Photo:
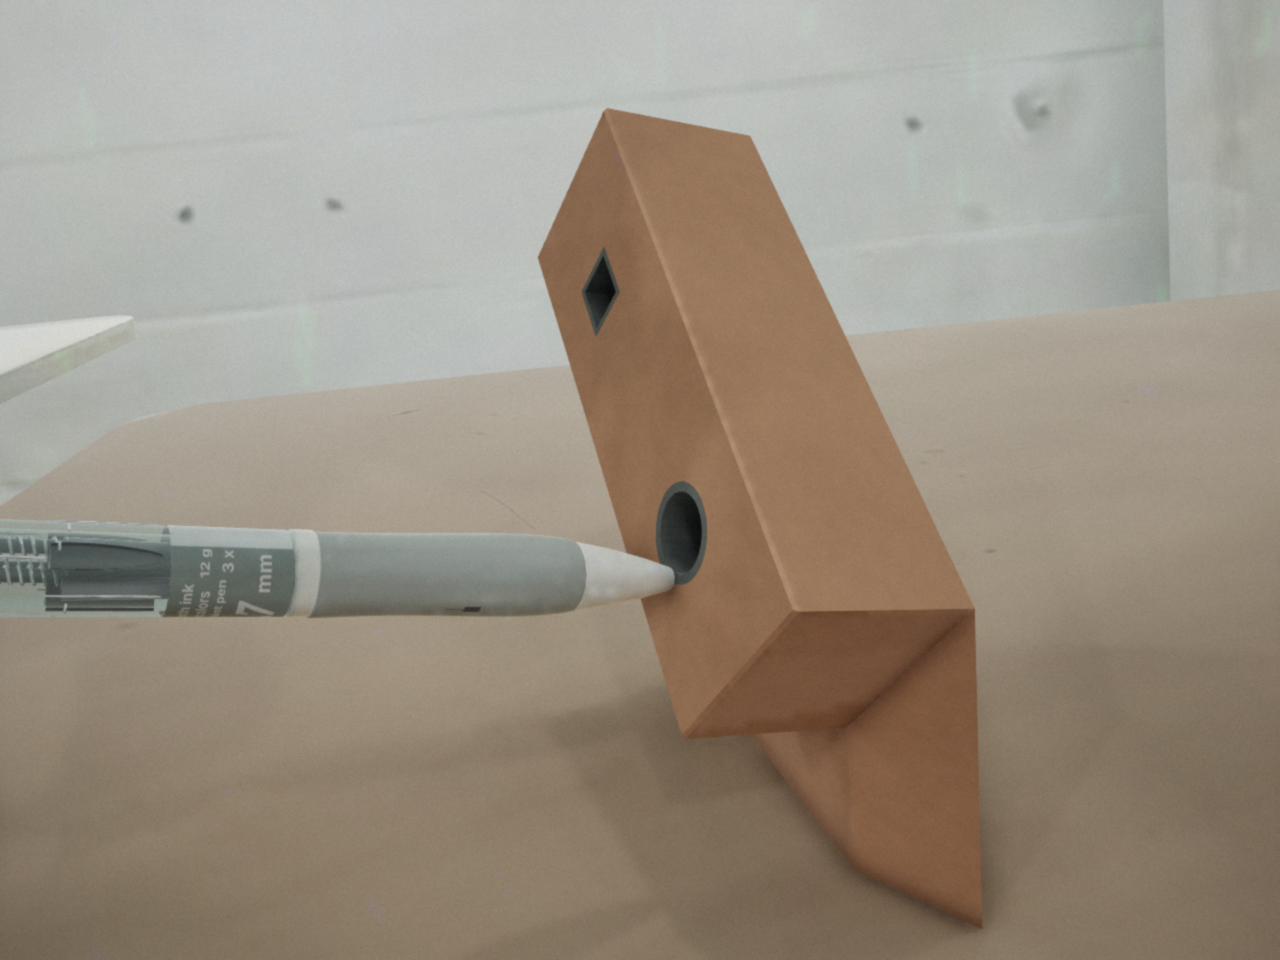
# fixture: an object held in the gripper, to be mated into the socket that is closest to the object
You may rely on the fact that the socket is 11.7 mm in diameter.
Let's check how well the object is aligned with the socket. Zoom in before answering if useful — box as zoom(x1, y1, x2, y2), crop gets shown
zoom(450, 370, 780, 700)
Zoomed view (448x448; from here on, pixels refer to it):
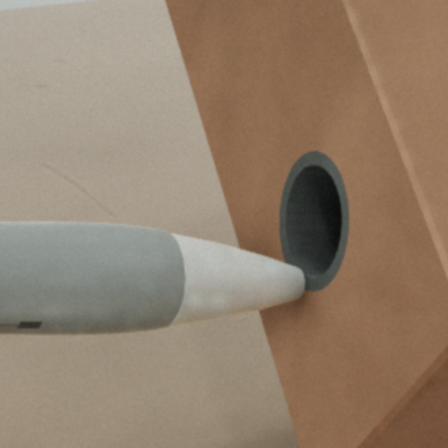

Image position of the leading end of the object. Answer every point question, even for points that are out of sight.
[298, 283]

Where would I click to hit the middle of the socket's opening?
[312, 220]

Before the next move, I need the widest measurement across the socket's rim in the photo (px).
112

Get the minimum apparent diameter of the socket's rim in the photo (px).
56

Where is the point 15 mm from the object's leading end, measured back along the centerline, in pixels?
[168, 280]

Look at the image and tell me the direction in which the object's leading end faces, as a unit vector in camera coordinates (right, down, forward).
[0.87, 0.05, 0.48]

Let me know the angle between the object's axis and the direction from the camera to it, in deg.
60

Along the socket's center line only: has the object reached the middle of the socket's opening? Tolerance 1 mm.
yes

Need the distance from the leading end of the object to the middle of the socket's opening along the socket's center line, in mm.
0.3

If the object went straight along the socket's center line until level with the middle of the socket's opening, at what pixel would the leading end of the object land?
[300, 283]

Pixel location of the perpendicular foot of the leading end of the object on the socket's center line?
[310, 220]

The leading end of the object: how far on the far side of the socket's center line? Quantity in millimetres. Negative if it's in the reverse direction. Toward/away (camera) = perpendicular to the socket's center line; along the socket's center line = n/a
2.6

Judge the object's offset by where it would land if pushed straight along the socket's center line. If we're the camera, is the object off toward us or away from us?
away from us

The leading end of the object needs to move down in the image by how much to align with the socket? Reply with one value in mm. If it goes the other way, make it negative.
-6.5

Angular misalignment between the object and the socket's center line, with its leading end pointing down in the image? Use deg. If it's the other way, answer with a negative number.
1

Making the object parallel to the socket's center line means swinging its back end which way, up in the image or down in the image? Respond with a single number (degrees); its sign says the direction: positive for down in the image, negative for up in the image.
1
